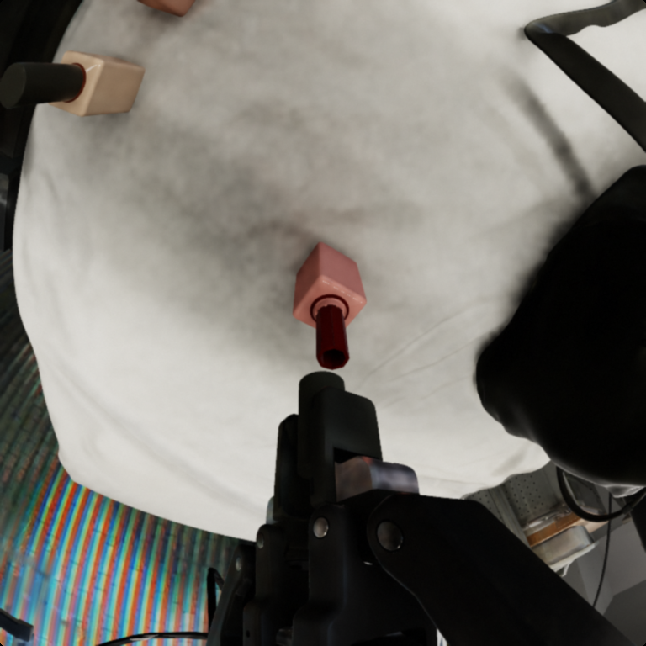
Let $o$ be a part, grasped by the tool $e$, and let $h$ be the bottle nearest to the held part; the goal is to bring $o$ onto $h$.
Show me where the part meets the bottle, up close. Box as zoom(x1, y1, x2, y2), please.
zoom(260, 310, 360, 410)
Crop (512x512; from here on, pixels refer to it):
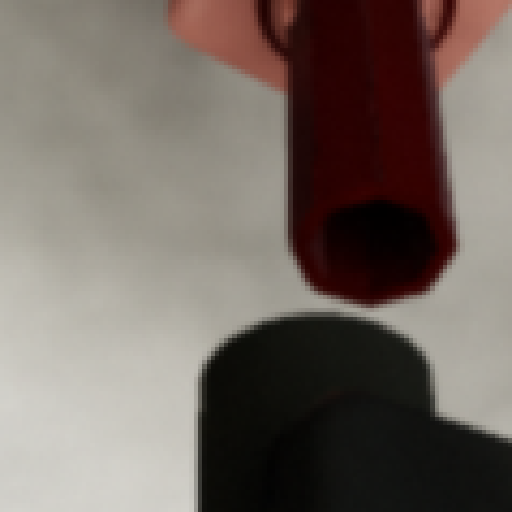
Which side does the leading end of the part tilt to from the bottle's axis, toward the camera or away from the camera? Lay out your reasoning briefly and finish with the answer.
Leading end at x=315, y=385
10 mm back along its center line: x=319, y=501
If it were straight, that would be at x=318, y=493
The difference has a component of 8.2 px away from the camera
At about 9.08 px/mm, that's 8.2 / 9.08 = 0.9 mm
Its rear end leans asin(0.9 / 10) = 5° that way, so its leading end points toward the camera
Final answer: Toward
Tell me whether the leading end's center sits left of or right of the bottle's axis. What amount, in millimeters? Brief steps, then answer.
Leading end at x=315, y=385, bottle at x=374, y=247
Gap along the axis ≈ 10.0 mm
Pushed straight on, it lands at x=312, y=288
Its miss has a component of 63.1 px left
Scale that way ≈ 13.16 px/mm
Offset = 63.1 / 13.16 = 4.8 mm
Final answer: 4.8 mm left
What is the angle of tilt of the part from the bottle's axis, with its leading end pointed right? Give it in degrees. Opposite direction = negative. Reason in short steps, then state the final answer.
Leading end at x=315, y=385
10 mm back along its center line: x=319, y=501
If it were straight, that would be at x=318, y=493
The difference has a component of 0.4 px right
At about 14.68 px/mm, that's 0.4 / 14.68 = 0.0 mm
Its rear end leans asin(0.0 / 10) = 0° that way
Final answer: 0
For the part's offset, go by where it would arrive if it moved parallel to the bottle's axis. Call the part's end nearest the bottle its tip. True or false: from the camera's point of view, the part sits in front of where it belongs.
False
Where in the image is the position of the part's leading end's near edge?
x=310, y=310
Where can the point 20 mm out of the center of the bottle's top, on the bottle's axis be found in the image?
x=388, y=453
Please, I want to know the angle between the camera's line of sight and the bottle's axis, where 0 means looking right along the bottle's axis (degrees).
43
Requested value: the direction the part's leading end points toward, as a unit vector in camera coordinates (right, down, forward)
[-0.03, -0.66, 0.75]
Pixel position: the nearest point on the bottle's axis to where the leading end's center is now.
x=380, y=343
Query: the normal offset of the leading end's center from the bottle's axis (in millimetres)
6.2
